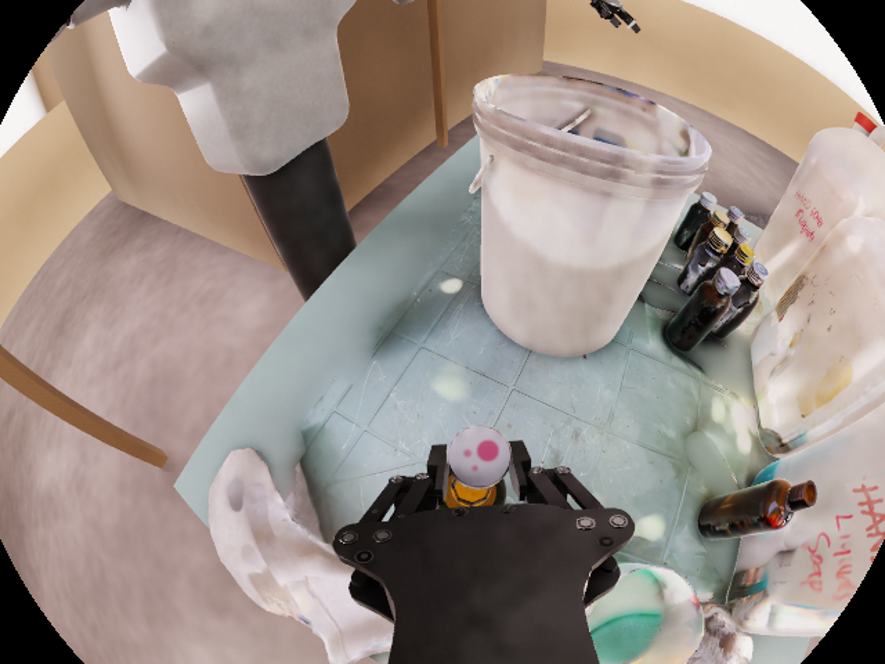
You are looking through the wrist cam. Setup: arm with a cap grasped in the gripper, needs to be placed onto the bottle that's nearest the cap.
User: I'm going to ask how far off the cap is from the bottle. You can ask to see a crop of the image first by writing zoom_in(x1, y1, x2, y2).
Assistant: zoom_in(410, 380, 550, 520)
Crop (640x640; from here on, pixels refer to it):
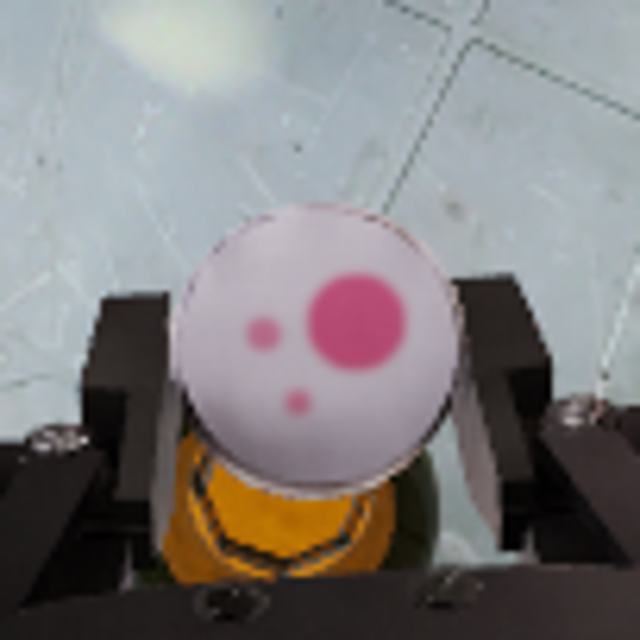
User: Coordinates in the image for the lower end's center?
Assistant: [312, 366]
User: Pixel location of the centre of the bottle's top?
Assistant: [284, 480]
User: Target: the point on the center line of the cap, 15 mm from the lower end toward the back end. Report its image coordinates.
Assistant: [317, 349]
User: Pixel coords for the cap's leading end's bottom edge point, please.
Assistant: [316, 501]
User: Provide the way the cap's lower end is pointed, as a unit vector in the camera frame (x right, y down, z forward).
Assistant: [0.07, 0.47, 0.88]
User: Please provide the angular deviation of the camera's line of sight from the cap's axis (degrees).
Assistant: 6 deg
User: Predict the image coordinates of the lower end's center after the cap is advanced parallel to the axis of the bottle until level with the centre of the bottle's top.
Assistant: [298, 423]
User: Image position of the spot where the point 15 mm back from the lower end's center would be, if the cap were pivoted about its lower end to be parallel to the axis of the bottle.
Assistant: [321, 334]
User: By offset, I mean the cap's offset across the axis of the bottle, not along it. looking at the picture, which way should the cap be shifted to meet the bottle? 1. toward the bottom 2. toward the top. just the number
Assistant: 1
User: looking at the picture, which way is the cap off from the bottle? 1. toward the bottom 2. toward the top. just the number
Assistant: 2
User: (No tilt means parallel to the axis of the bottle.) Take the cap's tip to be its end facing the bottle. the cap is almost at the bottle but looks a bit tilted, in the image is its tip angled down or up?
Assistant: its tip is angled up.
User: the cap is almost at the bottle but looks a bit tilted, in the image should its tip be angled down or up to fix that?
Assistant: its tip should be angled down.
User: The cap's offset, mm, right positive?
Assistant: 1.9 mm
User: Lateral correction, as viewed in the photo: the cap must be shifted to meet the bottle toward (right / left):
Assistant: Left
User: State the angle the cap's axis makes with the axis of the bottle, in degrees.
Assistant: 6 deg
